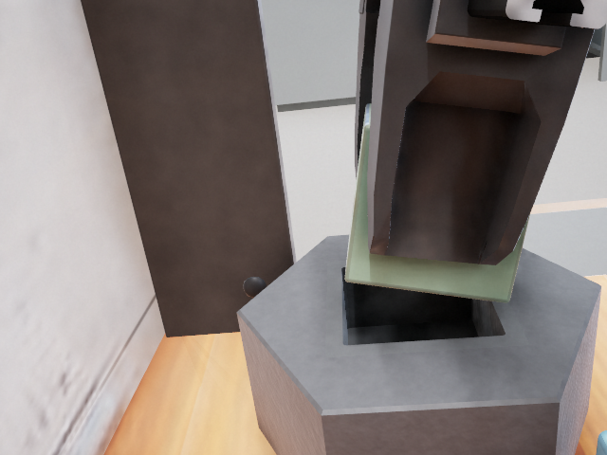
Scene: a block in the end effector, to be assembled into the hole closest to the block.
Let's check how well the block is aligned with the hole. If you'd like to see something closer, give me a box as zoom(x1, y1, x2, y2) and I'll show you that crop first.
zoom(257, 100, 607, 450)
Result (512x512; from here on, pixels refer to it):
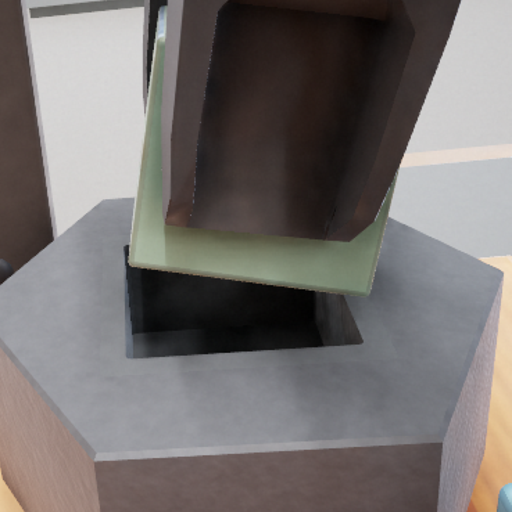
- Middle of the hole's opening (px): (229,288)
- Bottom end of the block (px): (238,238)
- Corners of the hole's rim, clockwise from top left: (123,244), (315,230), (364,344), (125,359)
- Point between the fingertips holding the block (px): (229,176)
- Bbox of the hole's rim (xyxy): [123, 230, 364, 359]
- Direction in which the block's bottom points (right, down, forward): [-0.09, 0.94, 0.34]
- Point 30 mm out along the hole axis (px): (221,90)
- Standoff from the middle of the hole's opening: 9 mm
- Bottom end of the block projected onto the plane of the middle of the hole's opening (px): (240,295)
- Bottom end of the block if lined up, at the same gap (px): (227,231)
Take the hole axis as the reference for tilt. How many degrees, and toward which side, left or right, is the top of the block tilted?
11 degrees, right
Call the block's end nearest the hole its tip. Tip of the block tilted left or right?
Left
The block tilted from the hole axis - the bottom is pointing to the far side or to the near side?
Near side
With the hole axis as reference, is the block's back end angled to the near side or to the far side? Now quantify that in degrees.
Far side, 7°
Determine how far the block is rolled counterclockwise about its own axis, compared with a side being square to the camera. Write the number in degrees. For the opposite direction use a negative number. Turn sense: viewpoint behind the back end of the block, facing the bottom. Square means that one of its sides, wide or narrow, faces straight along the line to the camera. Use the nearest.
8
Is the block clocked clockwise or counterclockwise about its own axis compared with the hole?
Clockwise
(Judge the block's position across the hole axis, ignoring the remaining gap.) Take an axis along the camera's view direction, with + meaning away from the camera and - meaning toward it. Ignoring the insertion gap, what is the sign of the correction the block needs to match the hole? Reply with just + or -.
+
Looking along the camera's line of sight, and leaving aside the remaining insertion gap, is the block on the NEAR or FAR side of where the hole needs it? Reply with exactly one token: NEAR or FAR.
NEAR
